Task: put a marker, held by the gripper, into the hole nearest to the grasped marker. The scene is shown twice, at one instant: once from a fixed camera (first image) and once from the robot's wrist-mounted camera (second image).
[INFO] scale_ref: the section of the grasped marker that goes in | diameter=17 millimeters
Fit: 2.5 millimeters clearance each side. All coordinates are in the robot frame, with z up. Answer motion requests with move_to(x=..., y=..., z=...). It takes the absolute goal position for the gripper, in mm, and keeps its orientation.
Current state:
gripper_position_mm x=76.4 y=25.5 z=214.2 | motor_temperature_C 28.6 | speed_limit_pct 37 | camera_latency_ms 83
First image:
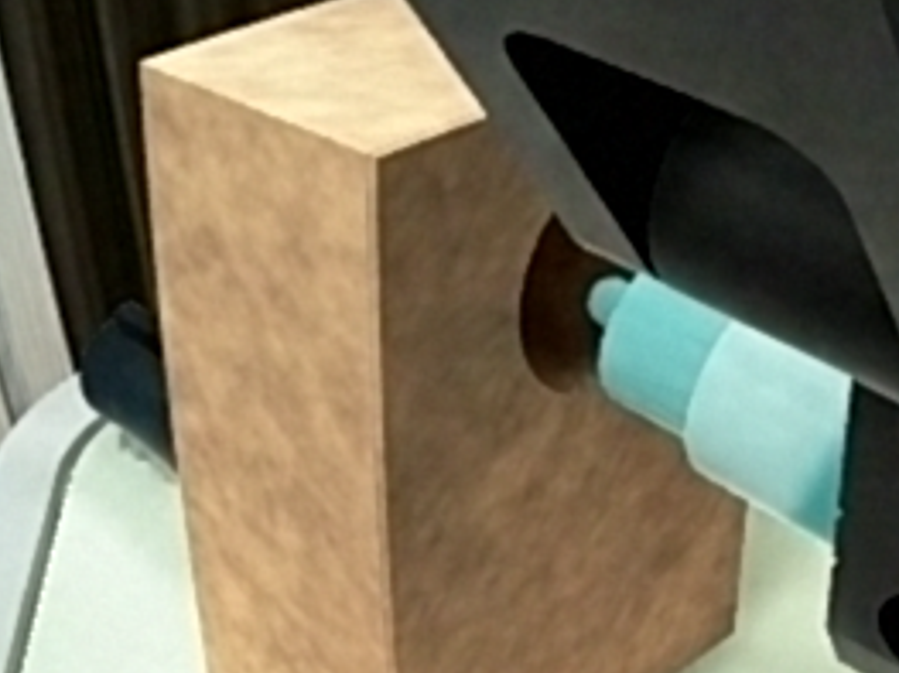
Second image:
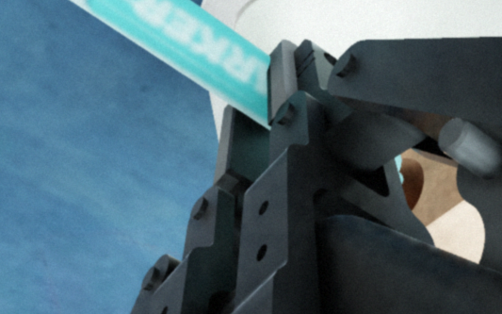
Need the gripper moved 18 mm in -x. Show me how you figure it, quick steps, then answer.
Now at x=76.4 y=25.5 z=214.2
Move by x=-18.0 y=0.0 z=0.0
x: 76.4 - 18.0 = 58.4
y: 25.5 + 0.0 = 25.5
z: 214.2 + 0.0 = 214.2
Answer: move_to(x=58.4, y=25.5, z=214.2)
